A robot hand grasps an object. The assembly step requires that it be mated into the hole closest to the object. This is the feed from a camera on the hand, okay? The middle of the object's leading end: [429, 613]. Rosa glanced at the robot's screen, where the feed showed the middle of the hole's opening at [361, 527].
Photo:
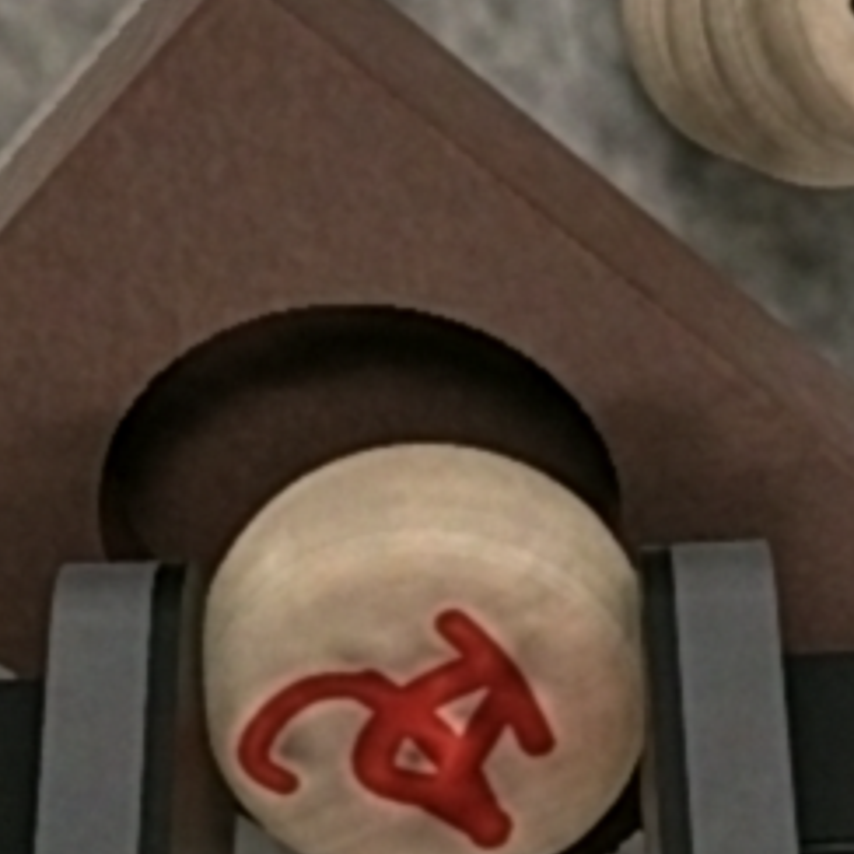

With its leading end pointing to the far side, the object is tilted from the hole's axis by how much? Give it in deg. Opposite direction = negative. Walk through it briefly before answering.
Leading end at [429, 613]
10 mm back along its center line: [425, 717]
If it were straight, that would be at [425, 730]
The difference has a component of 11.9 px to the near side
At about 13.92 px/mm, that's 11.9 / 13.92 = 0.9 mm
Its tail end leans asin(0.9 / 10) = 5° that way, so its leading end points to the far side
Answer: 5
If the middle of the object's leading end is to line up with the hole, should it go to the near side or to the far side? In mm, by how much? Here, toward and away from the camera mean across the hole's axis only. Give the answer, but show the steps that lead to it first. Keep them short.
Leading end at [429, 613], hole at [361, 527]
Gap along the axis ≈ 5.7 mm
Pushed straight in, it lands at [431, 552]
Its miss has a component of 20.3 px to the far side
Scale that way ≈ 13.67 px/mm
Offset = 20.3 / 13.67 = 1.5 mm
Answer: 1.5 mm to the near side
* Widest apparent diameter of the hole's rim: 524 px
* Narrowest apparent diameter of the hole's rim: 418 px
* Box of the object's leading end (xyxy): [220, 431, 638, 779]
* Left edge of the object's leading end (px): [220, 601]
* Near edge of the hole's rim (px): [370, 303]
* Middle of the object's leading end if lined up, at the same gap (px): [356, 589]
